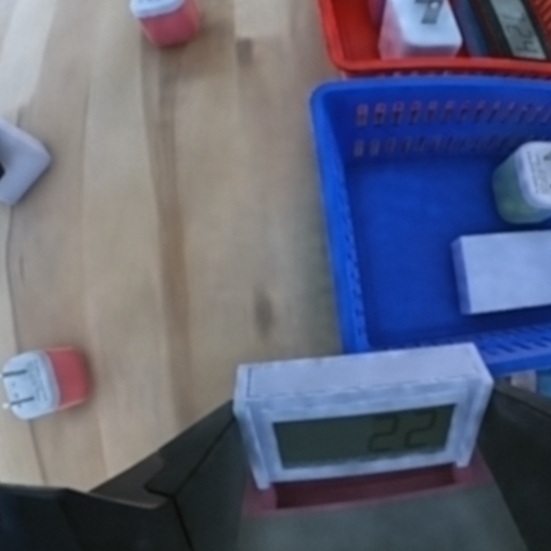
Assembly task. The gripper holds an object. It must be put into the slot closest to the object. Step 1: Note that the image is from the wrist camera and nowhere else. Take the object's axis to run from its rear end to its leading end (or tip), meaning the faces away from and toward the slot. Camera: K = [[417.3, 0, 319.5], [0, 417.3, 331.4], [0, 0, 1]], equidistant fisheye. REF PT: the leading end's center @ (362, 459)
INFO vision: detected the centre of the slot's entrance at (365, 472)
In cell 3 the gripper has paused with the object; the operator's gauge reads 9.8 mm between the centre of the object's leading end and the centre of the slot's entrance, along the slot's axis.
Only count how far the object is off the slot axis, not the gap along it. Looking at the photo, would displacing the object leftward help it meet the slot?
No
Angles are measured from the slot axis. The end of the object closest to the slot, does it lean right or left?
It leans left.
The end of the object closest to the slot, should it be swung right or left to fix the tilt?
It should be swung right.
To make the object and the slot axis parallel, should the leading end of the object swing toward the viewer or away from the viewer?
toward
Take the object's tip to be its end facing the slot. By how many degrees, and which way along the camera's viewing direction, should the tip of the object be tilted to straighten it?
5° toward the camera
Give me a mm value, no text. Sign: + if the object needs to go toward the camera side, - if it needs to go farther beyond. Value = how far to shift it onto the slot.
-2.9
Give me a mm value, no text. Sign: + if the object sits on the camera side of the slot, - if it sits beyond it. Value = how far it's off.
2.9
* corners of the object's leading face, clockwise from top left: (260, 447), (453, 427), (467, 466), (258, 489)
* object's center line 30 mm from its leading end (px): (363, 384)
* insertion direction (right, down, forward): [0.13, 0.84, 0.53]
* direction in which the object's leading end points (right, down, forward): [0.06, 0.79, 0.60]
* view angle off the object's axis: 35°
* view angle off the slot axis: 38°
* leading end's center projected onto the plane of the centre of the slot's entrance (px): (364, 480)
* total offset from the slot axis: 3.0 mm
